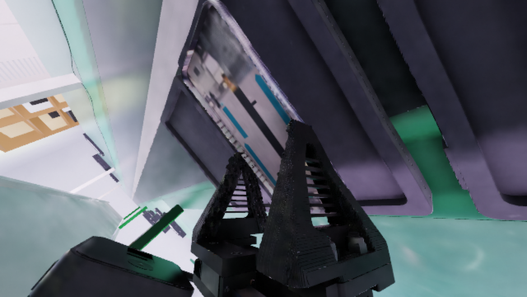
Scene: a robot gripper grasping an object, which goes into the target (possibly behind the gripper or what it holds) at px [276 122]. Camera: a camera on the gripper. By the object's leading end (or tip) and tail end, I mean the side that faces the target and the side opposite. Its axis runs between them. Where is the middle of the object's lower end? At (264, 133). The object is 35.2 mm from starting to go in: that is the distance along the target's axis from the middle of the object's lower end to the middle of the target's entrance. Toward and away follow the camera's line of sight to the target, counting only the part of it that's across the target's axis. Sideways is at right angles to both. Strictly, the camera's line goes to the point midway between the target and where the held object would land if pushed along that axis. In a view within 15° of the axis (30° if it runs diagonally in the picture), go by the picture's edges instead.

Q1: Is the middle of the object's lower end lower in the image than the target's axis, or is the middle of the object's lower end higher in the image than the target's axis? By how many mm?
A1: 0.3 mm higher
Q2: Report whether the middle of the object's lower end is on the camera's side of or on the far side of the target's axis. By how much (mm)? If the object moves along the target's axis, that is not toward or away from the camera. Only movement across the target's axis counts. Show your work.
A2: Leading end at (264, 133), target at (276, 122)
Gap along the axis ≈ 35.2 mm
Pushed straight in, it lands at (285, 114)
Its miss has a component of 11.9 px towards the camera
Scale that way ≈ 0.79 px/mm
Offset = 11.9 / 0.79 = 15.1 mm
Answer: 15.1 mm to the camera's side
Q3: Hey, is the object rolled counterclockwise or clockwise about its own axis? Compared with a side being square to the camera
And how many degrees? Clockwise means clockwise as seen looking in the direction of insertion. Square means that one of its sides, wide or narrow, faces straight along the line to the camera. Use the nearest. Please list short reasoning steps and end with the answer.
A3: Across its leading end, its midline runs from (198, 41) to (319, 208)
Square to the camera, that would run from (194, 52) to (329, 207)
So it's rolled about 7° clockwise
Answer: 7° clockwise
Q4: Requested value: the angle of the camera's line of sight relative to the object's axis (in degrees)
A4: 48
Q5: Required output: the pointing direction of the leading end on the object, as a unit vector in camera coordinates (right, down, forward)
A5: [0.57, -0.55, 0.61]
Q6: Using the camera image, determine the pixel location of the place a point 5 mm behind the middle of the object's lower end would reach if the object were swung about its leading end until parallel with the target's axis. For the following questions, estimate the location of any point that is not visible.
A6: (261, 136)
